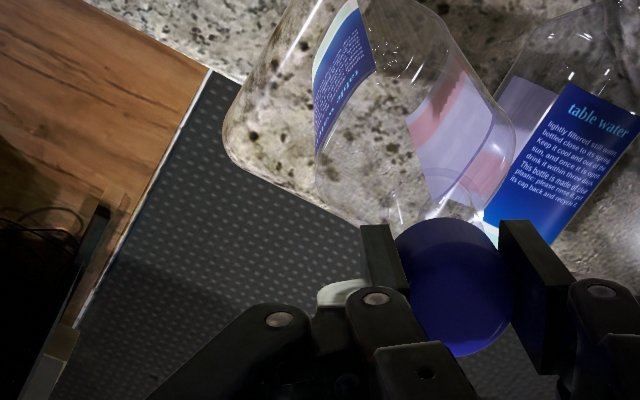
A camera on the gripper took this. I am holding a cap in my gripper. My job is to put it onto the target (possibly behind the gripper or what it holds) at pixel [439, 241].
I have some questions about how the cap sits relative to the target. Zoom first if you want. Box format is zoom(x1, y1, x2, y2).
zoom(320, 110, 560, 350)
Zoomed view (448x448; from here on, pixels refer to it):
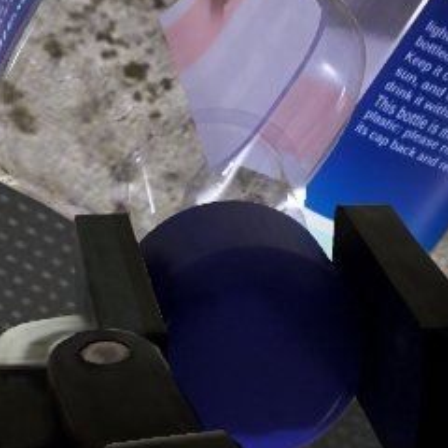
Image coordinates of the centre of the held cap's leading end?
[223, 302]
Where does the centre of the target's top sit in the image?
[223, 246]
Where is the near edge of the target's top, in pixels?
[203, 178]
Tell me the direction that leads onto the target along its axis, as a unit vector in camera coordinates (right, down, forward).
[-0.03, -0.52, 0.85]
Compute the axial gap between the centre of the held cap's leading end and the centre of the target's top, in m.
0.0134
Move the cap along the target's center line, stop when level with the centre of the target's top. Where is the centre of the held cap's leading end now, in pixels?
[207, 248]
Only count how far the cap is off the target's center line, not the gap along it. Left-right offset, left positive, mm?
2.4 mm
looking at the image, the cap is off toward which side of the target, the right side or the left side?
the left side
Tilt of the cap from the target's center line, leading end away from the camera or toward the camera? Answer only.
away
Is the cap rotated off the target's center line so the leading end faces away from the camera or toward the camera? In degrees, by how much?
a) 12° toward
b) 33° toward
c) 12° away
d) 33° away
c
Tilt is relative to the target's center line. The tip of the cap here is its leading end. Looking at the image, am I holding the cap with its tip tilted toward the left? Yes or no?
Yes
